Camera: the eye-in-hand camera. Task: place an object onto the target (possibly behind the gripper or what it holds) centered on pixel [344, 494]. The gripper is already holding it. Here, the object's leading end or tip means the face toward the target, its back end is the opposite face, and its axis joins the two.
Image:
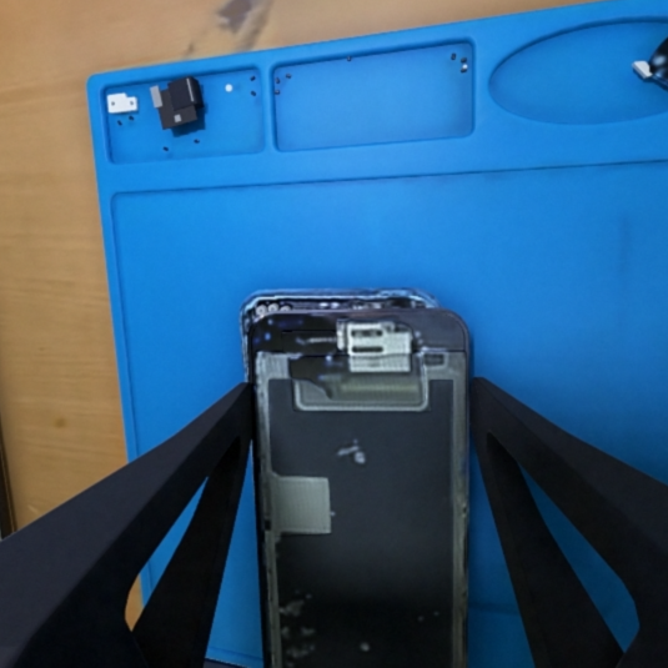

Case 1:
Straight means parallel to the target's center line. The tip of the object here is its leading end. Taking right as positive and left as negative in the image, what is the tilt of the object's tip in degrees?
-7.7°

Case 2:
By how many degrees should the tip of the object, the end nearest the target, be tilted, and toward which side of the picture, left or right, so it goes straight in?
7.7° to the right

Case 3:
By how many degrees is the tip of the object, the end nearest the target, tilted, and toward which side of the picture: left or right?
7.7° to the left

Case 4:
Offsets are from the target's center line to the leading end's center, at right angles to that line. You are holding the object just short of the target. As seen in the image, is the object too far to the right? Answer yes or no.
Yes

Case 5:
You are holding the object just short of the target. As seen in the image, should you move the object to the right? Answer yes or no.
No

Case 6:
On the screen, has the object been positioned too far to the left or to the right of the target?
It has been positioned too far to the right.

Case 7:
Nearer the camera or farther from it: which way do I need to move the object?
Nearer the camera.

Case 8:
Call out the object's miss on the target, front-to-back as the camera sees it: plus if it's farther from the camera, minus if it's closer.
+2.0 mm

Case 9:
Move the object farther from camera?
No

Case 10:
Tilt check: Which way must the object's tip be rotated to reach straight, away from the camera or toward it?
The tip must be rotated 2.8° toward the camera.
